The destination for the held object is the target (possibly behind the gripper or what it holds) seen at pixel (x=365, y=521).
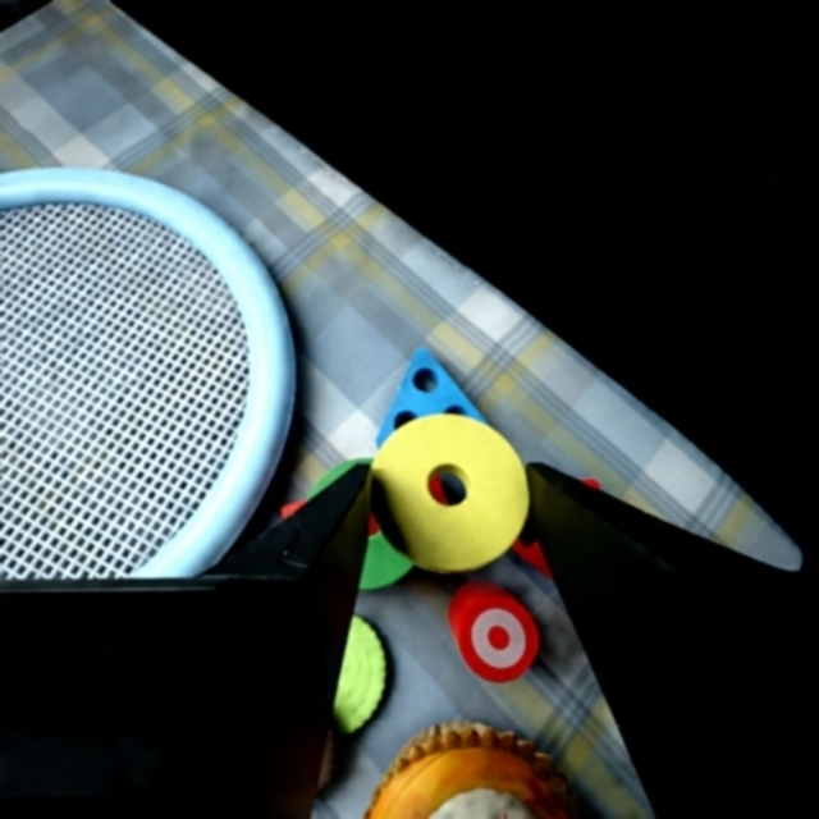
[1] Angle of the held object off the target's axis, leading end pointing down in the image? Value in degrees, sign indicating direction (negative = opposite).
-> 14.1
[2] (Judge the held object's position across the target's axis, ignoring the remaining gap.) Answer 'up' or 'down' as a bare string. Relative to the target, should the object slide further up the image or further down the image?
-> down
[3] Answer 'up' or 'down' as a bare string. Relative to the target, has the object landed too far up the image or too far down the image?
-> up
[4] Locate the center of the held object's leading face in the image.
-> (446, 492)
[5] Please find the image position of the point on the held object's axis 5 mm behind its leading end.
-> (448, 487)
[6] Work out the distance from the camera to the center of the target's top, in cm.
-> 14.1 cm
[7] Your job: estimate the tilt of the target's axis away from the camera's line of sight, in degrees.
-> 5.0 degrees
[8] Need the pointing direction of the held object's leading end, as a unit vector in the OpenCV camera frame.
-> [-0.02, 0.48, 0.88]
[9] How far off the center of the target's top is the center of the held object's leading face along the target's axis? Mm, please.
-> Hard to tell from nearly end-on: about 20 to 35 mm. A look from the side would help.
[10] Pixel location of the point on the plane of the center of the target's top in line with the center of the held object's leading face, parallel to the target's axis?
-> (438, 495)
